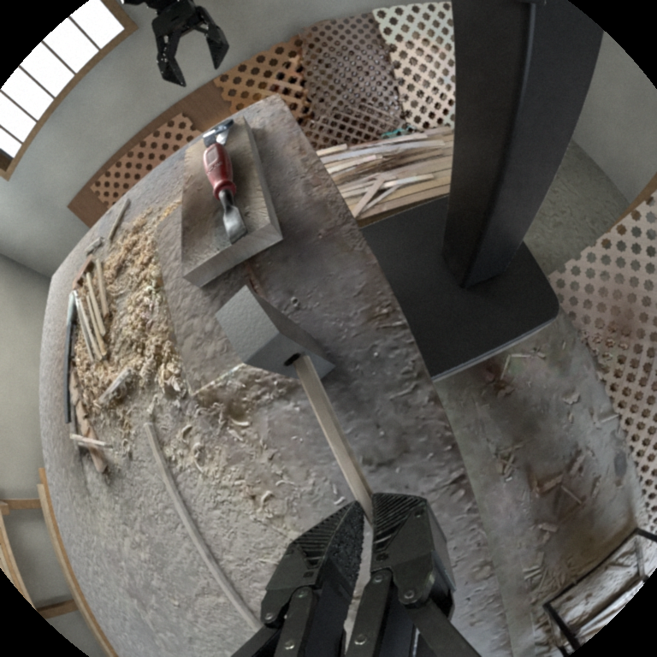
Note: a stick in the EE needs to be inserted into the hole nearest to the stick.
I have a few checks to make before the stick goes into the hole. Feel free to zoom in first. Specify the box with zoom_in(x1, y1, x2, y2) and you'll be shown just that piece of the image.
zoom_in(240, 310, 340, 410)
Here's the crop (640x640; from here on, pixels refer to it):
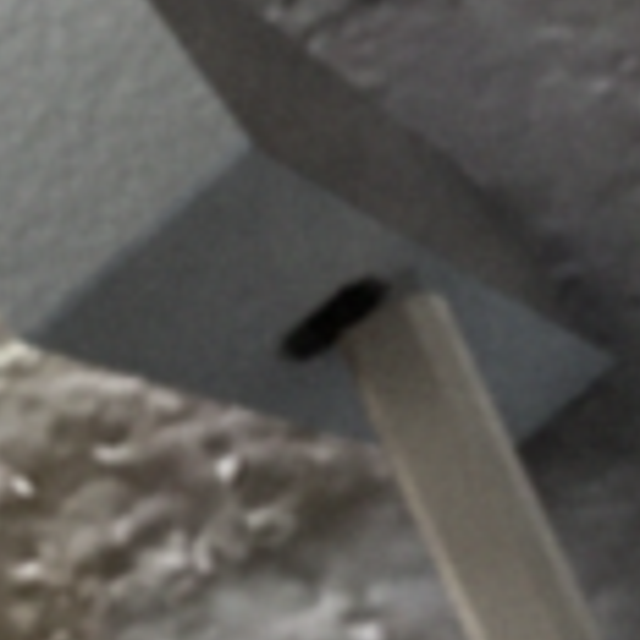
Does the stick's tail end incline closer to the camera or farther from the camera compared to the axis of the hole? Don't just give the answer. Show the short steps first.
If it were straight, the stick would be seen about 69° from end-on
It's seen about 75° from end-on
Its tail end leans 75 - 69 = 6° farther from the camera, so its leading end points closer to the camera
Final answer: Farther
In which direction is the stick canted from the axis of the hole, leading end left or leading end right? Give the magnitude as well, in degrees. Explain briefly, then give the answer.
Leading end at [390, 320]
30 mm back along its center line: [518, 601]
If it were straight, that would be at [576, 561]
The difference has a component of 70.9 px left
At about 10.8 px/mm, that's 70.9 / 10.8 = 6.6 mm
Its tail end leans asin(6.6 / 30) = 13° that way, so its leading end points right
Final answer: Right, 13 degrees
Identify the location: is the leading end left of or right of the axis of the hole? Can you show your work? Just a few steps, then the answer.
Leading end at [390, 320], hole at [333, 320]
Gap along the axis ≈ 2.7 mm
Pushed straight in, it lands at [375, 299]
Its miss has a component of 45.4 px right
Scale that way ≈ 10.31 px/mm
Offset = 45.4 / 10.31 = 4.4 mm
Final answer: Right
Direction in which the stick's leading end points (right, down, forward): [-0.42, -0.85, 0.31]
